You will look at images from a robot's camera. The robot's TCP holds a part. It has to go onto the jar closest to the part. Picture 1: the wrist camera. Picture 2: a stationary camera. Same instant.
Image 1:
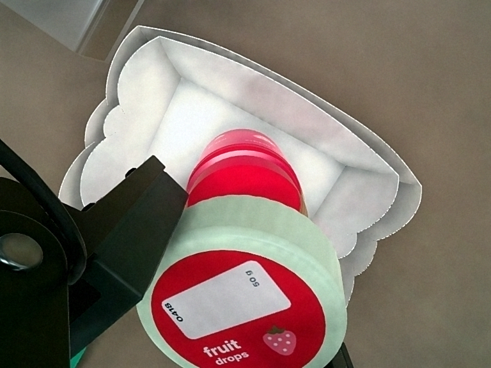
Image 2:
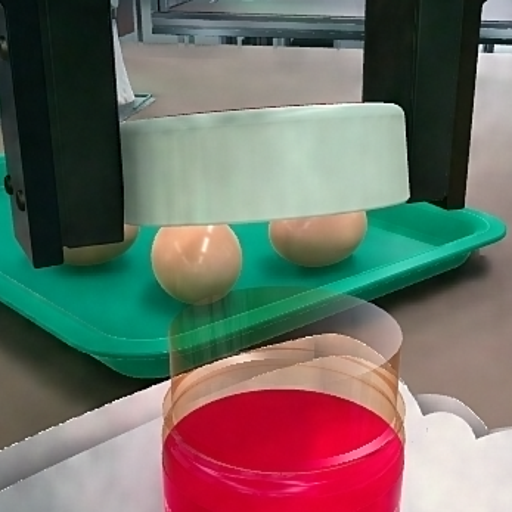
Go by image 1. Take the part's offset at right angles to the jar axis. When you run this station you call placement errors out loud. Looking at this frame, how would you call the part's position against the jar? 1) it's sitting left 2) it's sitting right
1
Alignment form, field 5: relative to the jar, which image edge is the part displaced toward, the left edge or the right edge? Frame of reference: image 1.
Left edge
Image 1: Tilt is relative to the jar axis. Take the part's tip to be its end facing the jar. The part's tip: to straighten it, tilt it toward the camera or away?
Away, by 7.9°.
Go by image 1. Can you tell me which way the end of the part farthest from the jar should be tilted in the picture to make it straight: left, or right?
Right
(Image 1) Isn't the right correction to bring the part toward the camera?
Yes
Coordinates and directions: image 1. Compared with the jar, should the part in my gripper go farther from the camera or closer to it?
It should go closer to the camera.
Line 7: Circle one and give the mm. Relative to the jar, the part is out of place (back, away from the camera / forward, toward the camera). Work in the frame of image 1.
Back, away from the camera, 4 mm
